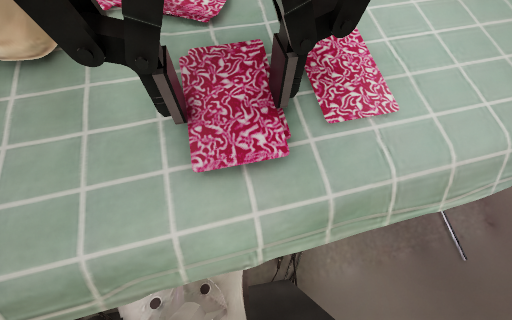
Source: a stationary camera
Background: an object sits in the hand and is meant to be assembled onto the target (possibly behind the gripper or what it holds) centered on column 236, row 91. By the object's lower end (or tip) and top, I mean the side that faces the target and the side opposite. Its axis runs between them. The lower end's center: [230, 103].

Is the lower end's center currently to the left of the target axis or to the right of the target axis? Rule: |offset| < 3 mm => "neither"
left
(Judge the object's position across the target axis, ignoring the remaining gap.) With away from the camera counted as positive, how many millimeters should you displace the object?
14.4 mm
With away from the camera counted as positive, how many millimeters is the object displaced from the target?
-14.4 mm
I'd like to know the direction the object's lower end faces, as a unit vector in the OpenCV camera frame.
[-0.04, 0.36, 0.93]
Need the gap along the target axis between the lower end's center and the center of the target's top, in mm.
6.0 mm
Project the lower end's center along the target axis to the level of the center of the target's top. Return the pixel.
[230, 109]
